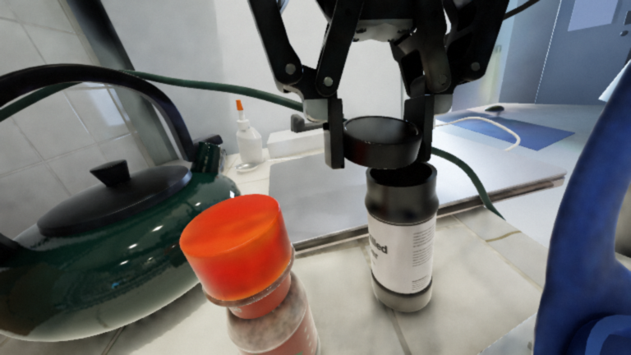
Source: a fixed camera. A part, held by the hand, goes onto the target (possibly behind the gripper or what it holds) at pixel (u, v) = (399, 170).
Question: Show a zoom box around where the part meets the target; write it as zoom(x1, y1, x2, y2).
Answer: zoom(290, 50, 480, 240)
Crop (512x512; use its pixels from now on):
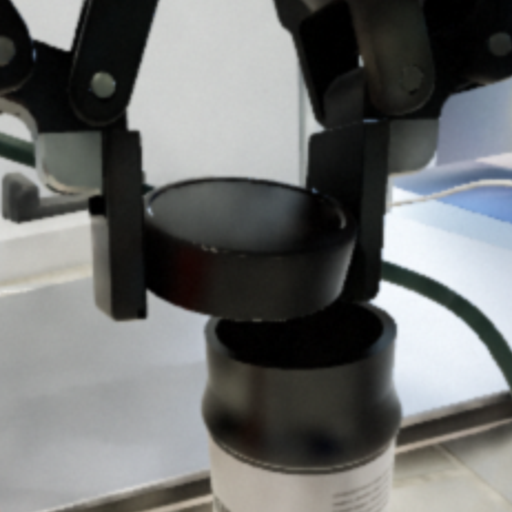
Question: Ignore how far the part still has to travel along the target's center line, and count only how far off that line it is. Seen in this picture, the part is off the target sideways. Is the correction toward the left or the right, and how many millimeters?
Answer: Toward the right, 13 mm
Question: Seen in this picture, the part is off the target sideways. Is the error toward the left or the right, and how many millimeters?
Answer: Toward the left, 13 mm
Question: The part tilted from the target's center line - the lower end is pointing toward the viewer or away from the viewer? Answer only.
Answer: Away
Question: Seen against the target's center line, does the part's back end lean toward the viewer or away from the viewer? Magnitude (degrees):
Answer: 5.8° toward
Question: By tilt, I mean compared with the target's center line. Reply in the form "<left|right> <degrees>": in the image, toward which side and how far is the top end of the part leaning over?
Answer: right 10.5
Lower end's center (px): (233, 268)
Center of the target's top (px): (295, 325)
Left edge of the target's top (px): (203, 327)
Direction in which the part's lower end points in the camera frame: [0.02, 0.83, 0.56]
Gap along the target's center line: 14 mm
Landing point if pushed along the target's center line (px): (236, 325)
